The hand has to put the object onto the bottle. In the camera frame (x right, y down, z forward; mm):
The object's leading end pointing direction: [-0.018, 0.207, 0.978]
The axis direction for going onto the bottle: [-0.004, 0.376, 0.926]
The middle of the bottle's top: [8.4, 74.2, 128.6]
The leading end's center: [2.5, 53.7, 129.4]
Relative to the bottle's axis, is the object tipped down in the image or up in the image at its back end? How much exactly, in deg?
Down, 10°
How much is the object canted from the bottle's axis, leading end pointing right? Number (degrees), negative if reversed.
-1
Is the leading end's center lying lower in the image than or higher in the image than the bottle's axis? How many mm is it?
Higher, 19 mm
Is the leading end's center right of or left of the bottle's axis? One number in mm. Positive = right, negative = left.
-6
